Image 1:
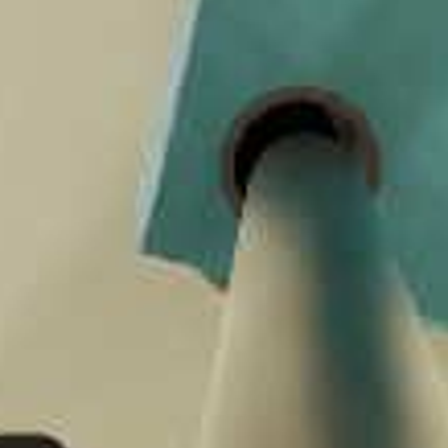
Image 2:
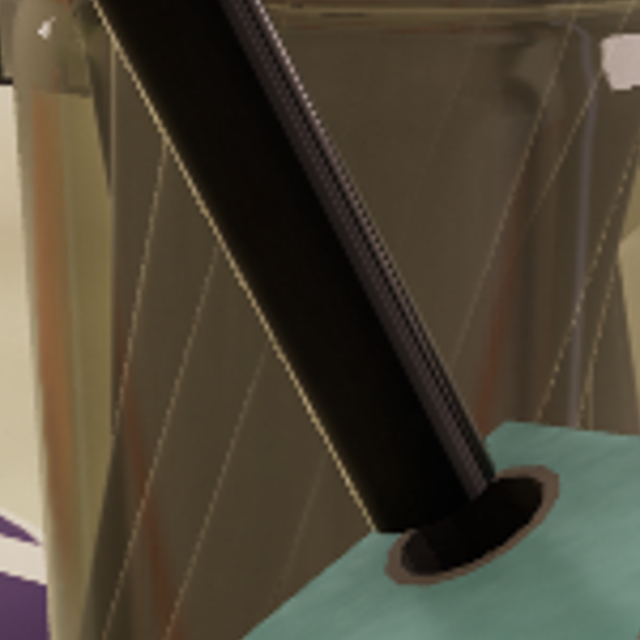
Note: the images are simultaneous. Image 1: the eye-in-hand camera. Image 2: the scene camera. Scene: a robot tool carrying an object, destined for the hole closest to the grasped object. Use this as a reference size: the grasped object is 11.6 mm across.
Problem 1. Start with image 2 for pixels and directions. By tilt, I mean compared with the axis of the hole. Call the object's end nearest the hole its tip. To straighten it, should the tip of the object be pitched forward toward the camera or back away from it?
The tip should be pitched back away from the camera.
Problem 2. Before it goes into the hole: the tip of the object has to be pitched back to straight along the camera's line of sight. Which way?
Away from the lens
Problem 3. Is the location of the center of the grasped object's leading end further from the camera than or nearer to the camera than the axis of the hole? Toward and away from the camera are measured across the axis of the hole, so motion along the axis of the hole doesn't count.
Further
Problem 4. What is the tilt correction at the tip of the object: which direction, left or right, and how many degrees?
Right, 3°
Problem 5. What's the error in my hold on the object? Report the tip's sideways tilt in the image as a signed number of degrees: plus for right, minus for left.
-3°
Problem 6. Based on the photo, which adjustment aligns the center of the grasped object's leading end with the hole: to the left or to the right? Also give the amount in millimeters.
1.6 mm right
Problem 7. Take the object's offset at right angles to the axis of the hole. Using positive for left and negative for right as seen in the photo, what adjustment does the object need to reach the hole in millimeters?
-1.6 mm
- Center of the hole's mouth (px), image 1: (300, 166)
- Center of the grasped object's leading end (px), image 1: (306, 190)
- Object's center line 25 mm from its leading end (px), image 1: (308, 213)
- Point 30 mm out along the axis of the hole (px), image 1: (327, 186)
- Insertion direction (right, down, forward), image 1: [-0.06, -0.01, 1.00]
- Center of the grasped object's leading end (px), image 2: (433, 496)
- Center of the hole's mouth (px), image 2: (471, 524)
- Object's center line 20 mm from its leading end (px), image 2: (326, 287)
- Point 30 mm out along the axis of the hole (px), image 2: (293, 218)
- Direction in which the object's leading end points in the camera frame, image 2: [0.43, 0.86, 0.29]
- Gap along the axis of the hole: 3.2 mm
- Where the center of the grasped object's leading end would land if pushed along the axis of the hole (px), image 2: (452, 527)
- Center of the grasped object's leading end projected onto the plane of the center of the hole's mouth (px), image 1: (303, 188)
